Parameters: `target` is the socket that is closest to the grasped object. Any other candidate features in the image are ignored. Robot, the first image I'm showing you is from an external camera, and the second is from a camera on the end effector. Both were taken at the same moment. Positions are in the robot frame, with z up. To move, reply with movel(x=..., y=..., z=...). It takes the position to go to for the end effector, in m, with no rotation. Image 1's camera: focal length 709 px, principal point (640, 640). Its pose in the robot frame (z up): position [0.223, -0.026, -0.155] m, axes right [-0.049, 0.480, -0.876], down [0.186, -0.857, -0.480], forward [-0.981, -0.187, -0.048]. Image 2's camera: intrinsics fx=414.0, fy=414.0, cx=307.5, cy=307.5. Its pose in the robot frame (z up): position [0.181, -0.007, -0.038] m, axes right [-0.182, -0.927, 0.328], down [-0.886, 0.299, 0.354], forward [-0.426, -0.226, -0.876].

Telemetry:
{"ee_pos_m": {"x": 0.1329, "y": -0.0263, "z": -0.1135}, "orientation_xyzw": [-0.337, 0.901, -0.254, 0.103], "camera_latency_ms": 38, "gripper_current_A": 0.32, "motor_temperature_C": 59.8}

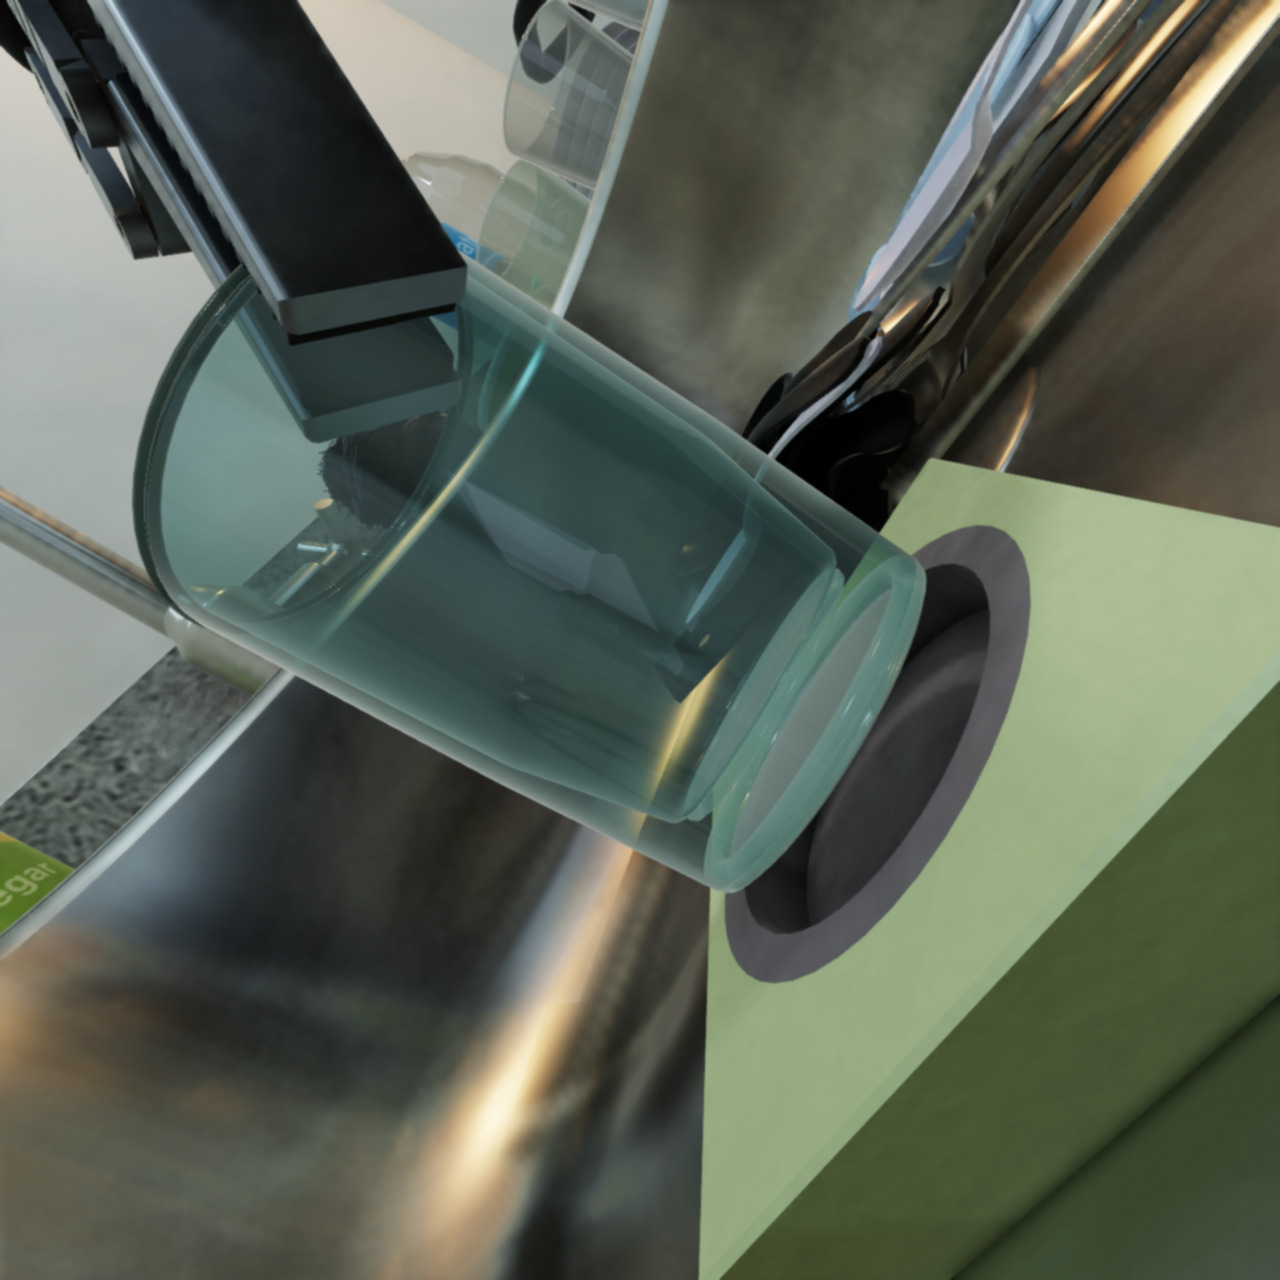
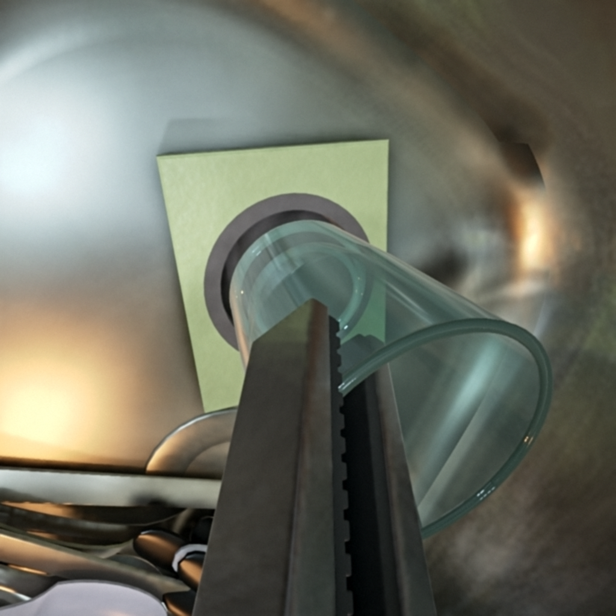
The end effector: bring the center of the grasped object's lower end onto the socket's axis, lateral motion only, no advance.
movel(x=0.1329, y=-0.0258, z=-0.1135)
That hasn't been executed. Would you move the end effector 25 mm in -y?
movel(x=0.1329, y=-0.0513, z=-0.1135)
